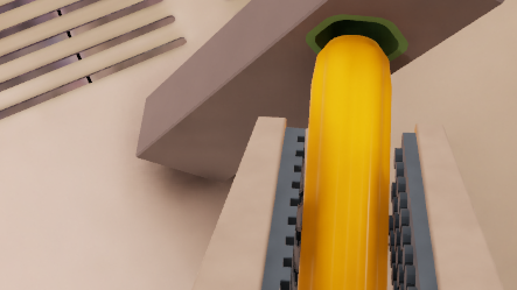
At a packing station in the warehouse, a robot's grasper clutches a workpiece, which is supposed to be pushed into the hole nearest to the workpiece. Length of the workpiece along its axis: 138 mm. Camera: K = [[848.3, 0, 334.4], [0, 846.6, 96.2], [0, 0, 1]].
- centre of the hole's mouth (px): [356, 42]

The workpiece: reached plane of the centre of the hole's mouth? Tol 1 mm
yes
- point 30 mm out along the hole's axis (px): [348, 204]
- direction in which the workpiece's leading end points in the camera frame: [0.05, -0.91, 0.42]
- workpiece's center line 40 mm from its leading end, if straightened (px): [341, 269]
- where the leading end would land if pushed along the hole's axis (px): [353, 43]
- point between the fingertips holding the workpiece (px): [347, 188]
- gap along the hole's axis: 0 mm

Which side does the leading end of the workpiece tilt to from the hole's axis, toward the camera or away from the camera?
toward

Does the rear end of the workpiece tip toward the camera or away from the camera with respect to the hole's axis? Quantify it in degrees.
away, 4°
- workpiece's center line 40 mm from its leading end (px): [342, 274]
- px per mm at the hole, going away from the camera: 3.1
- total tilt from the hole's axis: 4°
